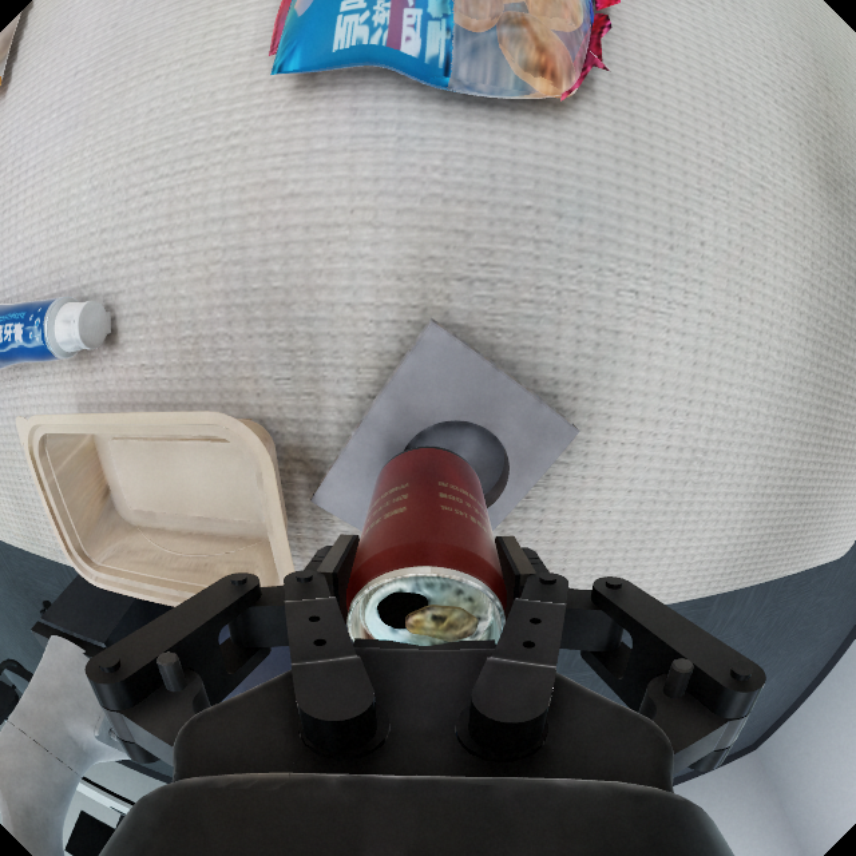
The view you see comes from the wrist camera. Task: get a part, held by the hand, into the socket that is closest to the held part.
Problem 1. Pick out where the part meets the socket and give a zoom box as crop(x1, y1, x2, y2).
crop(160, 400, 530, 770)
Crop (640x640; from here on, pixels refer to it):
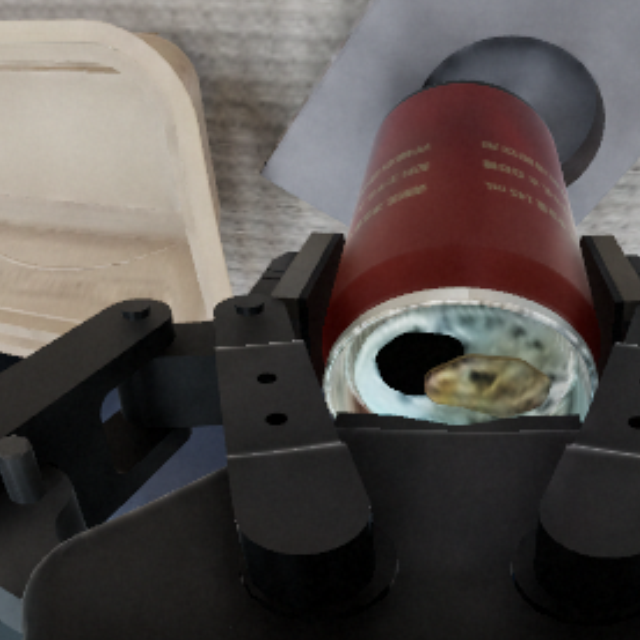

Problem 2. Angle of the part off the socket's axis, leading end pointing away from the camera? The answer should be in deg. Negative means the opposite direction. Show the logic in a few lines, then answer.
Leading end at (463, 165)
50 mm back along its center line: (462, 273)
If it were straight, that would be at (464, 279)
The difference has a component of 5.5 px nearer to the camera
At about 3.46 px/mm, that's 5.5 / 3.46 = 1.6 mm
Its tail end leans asin(1.6 / 50) = 2° that way, so its leading end points further from the camera
=> 2

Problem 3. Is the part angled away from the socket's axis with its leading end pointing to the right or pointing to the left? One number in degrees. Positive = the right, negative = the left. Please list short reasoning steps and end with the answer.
Leading end at (463, 165)
50 mm back along its center line: (462, 273)
If it were straight, that would be at (464, 279)
The difference has a component of 2.2 px to the left
At about 4.58 px/mm, that's 2.2 / 4.58 = 0.5 mm
Its tail end leans asin(0.5 / 50) = 1° that way, so its leading end points to the right
=> 1

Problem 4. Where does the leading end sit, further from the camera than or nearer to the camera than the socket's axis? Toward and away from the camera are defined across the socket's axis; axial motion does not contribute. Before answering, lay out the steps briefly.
Leading end at (463, 165), socket at (509, 126)
Gap along the axis ≈ 13.7 mm
Pushed straight in, it lands at (463, 141)
Its miss has a component of 11.5 px further from the camera
Scale that way ≈ 2.96 px/mm
Offset = 11.5 / 2.96 = 3.9 mm
=> further

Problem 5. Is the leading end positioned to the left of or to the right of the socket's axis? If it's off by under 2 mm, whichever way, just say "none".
left

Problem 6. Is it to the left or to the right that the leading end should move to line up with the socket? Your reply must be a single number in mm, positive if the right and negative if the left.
14.1

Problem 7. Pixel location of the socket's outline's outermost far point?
(514, 206)

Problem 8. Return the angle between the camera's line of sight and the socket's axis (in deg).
28

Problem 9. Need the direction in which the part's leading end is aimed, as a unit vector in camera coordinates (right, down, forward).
[0.01, -0.33, 0.94]
